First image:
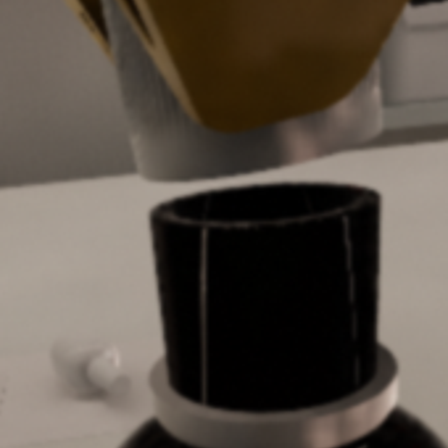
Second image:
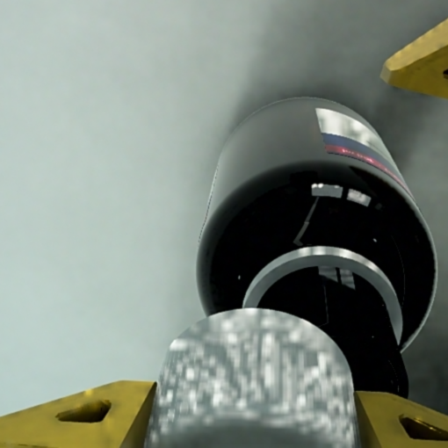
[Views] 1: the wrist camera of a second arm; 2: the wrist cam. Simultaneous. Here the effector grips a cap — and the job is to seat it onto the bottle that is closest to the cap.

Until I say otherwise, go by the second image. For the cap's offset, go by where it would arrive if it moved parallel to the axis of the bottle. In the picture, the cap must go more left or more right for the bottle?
More right

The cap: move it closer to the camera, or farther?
Farther

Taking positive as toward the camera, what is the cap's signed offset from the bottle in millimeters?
+3.8 mm

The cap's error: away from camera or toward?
Toward the camera.

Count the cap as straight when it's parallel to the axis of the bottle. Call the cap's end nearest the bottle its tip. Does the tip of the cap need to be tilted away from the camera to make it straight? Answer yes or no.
yes

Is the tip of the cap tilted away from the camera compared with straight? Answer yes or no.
no
